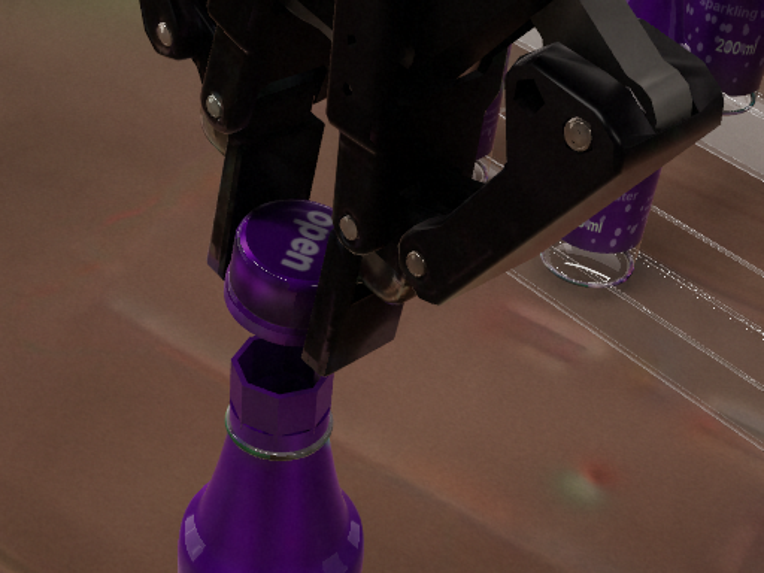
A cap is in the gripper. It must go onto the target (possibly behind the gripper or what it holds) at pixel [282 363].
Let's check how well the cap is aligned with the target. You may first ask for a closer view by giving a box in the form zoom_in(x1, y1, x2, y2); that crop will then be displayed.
zoom_in(140, 230, 430, 520)
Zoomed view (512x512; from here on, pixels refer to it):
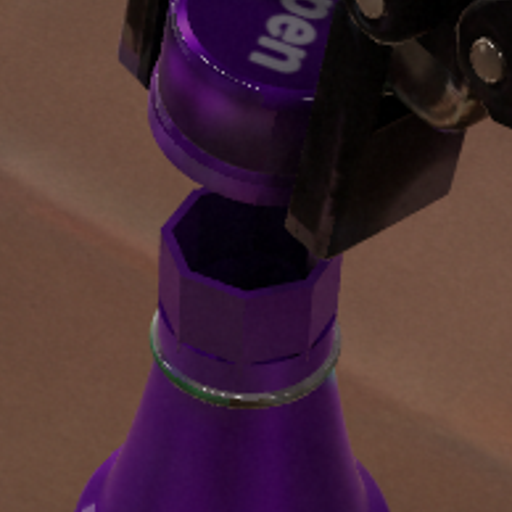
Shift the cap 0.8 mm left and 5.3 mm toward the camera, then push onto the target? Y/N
No. That move goes the wrong way. Tilt the cap's upper end 6 deg left and 6 deg away from the camera, pivoting on its lower end. Shift the cap 0.8 mm left and 5.3 mm away from the camera. Then guide it straight on.
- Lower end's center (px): (265, 119)
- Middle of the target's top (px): (251, 236)
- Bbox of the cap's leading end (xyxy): [147, 38, 381, 207]
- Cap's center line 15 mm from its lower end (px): (285, 31)
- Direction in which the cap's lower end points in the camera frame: [-0.21, 0.70, 0.68]
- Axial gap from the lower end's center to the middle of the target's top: 24.1 mm
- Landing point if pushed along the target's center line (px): (256, 263)
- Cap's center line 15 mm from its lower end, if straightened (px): (271, 21)
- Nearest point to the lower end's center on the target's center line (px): (260, 92)
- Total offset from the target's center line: 5.3 mm
